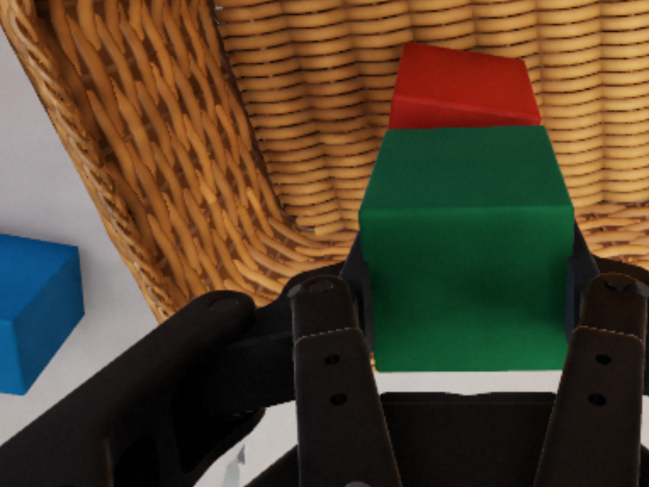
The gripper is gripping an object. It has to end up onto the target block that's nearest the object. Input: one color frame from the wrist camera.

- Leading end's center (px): (467, 194)
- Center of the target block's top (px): (455, 169)
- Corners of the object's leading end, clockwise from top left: (385, 127), (545, 123), (543, 255), (396, 258)
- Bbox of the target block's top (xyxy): [375, 95, 543, 234]
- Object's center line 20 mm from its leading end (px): (467, 228)
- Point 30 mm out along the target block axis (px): (456, 227)
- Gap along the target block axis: 11 mm
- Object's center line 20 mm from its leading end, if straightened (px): (469, 235)
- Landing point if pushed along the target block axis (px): (466, 175)
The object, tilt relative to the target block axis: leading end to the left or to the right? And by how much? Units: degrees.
1° right
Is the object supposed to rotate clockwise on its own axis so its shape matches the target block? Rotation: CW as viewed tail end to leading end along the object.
Yes
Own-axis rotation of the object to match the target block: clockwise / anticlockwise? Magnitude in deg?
12° clockwise
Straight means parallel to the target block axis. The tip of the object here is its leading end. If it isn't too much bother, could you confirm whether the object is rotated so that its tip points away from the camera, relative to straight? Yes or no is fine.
Yes
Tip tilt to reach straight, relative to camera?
7° toward the camera.
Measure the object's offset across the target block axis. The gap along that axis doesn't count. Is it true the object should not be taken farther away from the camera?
Yes
